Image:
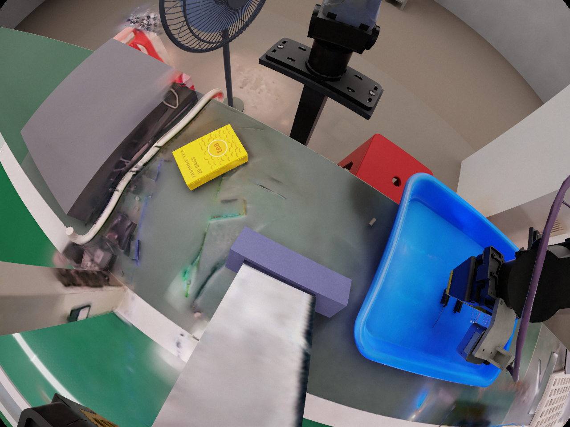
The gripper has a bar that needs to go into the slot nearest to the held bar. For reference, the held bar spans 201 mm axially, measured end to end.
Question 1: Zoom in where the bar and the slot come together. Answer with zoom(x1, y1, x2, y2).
zoom(110, 167, 370, 427)
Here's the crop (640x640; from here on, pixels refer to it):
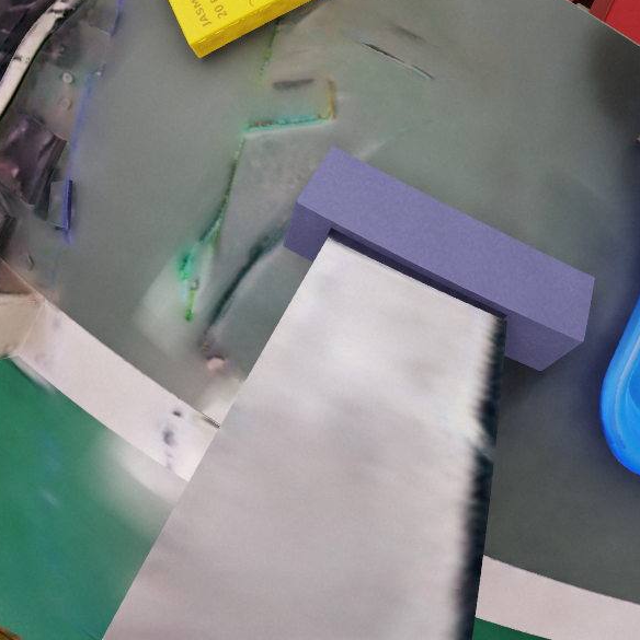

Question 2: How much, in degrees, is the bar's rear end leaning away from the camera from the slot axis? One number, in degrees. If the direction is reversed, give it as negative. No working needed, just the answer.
-19

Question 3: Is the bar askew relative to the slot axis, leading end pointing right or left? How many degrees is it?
left, 4 degrees

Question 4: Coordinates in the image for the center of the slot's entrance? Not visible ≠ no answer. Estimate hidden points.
(417, 276)

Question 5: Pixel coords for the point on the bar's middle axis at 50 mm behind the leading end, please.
(389, 374)

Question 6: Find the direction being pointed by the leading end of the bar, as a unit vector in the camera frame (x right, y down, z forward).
[0.16, -0.35, 0.92]

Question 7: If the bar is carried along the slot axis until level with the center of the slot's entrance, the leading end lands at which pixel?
(419, 277)

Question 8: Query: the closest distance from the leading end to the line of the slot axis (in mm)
0.9 mm
